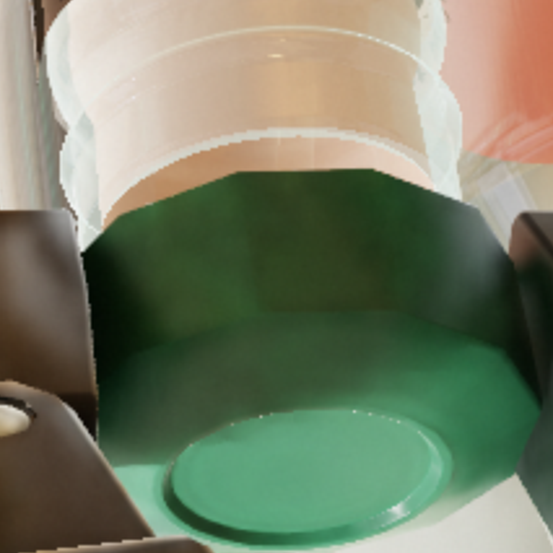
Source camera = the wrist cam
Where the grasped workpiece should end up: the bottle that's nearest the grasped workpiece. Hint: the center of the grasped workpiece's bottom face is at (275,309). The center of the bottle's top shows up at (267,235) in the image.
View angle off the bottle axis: 58 deg
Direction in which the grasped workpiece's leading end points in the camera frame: [0.02, -0.79, 0.61]
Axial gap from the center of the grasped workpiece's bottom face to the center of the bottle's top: 9.1 mm
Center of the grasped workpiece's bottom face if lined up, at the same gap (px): (278,320)
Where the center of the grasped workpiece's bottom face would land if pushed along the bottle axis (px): (264,224)
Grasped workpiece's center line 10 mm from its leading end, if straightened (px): (288,410)

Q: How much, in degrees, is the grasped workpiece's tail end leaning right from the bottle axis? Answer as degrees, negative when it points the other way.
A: 1

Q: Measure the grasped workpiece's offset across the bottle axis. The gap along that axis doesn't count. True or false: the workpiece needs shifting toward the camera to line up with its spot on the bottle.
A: False

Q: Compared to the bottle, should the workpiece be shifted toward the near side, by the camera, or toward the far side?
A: Toward the far side, 2.0 mm.

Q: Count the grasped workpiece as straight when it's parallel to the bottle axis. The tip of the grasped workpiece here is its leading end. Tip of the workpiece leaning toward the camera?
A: No

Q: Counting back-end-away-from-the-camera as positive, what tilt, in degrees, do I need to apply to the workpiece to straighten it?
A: 5 degrees
